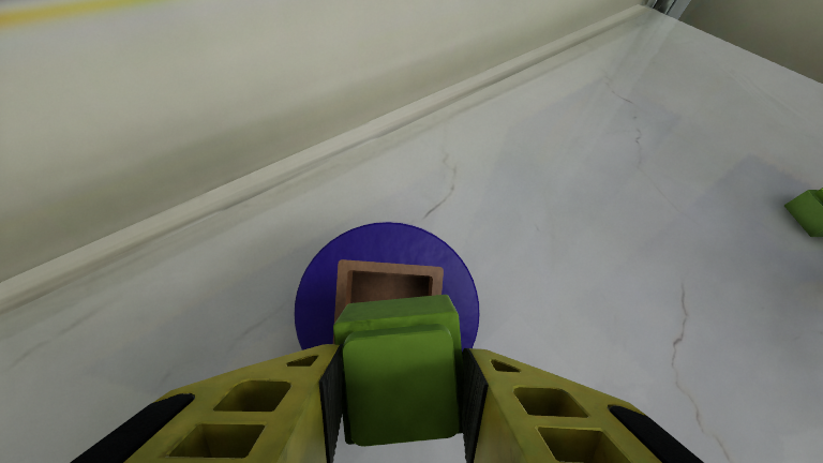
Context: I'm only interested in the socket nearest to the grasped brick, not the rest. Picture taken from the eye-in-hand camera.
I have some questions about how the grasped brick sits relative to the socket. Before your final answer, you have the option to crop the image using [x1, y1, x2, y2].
[330, 190, 570, 430]
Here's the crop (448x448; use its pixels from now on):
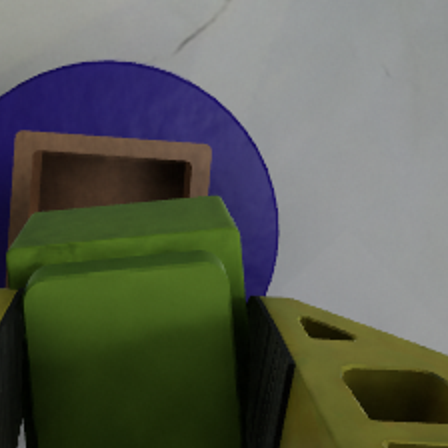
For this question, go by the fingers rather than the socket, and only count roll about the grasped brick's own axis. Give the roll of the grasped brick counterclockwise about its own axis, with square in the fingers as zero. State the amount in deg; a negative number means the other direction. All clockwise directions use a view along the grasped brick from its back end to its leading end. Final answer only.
8
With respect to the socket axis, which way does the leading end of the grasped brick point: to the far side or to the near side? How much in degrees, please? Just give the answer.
0°
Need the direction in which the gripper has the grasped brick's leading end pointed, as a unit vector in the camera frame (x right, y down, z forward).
[-0.02, -0.05, 1.00]
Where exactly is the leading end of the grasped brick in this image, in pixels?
(134, 297)
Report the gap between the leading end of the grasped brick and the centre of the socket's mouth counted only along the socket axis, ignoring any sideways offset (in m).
0.0287
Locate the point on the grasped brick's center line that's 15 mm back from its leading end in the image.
(133, 339)
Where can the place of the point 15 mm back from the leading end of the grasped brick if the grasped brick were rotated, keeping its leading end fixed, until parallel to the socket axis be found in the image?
(134, 340)
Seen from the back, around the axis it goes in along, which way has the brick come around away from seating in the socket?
Counterclockwise
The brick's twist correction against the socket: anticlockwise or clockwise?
The twist correction is clockwise.
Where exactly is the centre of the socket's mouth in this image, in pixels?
(107, 234)
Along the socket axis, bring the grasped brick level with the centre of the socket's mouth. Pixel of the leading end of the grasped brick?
(135, 243)
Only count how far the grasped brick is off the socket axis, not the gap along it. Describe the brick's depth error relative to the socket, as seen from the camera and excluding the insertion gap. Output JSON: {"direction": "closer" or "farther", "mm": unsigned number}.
{"direction": "farther", "mm": 1.5}
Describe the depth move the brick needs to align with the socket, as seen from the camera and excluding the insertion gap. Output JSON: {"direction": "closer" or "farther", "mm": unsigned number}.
{"direction": "closer", "mm": 1.5}
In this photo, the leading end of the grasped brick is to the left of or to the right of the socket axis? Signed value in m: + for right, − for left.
0.0060
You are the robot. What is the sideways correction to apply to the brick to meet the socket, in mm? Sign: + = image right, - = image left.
-6.0 mm
